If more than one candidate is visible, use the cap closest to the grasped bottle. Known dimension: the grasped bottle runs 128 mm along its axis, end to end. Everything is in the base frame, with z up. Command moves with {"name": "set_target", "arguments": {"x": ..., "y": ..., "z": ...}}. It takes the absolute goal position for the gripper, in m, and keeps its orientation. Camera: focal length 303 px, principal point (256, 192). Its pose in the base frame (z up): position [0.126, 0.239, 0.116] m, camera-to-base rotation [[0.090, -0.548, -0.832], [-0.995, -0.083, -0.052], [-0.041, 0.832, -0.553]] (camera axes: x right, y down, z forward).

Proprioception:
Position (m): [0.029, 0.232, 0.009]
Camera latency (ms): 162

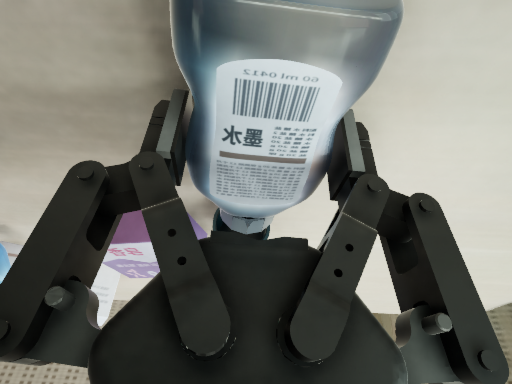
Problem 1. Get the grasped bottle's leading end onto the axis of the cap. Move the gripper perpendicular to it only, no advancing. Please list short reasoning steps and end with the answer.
Now at [0.029, 0.232, 0.009]
Move by [0.000, 0.002, -0.002]
x: 0.029 + 0.000 = 0.029
y: 0.232 + 0.002 = 0.234
z: 0.009 - 0.002 = 0.007
So: {"name": "set_target", "arguments": {"x": 0.029, "y": 0.234, "z": 0.007}}
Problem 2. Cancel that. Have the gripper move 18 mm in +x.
{"name": "set_target", "arguments": {"x": 0.047, "y": 0.232, "z": 0.009}}
